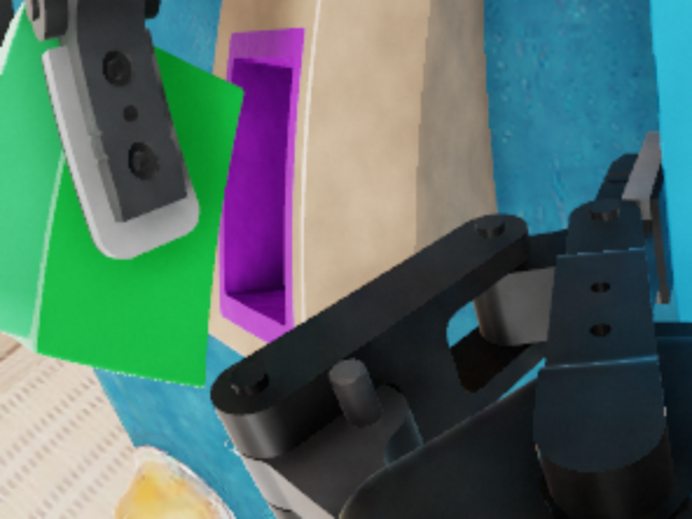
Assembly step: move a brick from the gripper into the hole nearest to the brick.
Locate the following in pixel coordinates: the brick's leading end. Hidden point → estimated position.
[191, 235]
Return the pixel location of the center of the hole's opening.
[252, 185]
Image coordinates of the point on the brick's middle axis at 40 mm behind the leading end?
[24, 175]
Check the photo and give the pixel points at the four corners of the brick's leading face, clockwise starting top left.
[191, 111], [245, 88], [205, 388], [154, 370]
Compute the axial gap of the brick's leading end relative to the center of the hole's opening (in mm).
29.0 mm
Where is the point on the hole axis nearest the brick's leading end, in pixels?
[155, 180]
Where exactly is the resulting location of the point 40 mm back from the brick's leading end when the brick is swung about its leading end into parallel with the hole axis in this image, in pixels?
[20, 230]
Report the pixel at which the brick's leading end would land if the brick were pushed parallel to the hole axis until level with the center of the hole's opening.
[297, 234]
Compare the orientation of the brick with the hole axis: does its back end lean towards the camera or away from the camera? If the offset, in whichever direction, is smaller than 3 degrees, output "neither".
neither
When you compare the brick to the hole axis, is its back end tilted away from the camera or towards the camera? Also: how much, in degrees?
away, 1 degree
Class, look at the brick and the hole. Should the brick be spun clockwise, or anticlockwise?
clockwise
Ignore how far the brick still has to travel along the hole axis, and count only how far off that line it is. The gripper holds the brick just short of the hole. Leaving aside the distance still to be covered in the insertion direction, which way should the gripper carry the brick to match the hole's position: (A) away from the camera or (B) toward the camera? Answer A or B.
A
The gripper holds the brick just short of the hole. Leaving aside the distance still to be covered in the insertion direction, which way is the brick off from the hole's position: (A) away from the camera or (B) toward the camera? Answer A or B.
B
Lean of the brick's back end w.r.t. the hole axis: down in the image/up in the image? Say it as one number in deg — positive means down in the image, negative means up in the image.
-15
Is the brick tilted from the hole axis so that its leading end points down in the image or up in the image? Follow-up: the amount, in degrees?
down, 15 degrees
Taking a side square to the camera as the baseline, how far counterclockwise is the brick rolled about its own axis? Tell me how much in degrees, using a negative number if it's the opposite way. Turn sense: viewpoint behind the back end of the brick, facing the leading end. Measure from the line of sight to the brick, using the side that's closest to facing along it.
+8
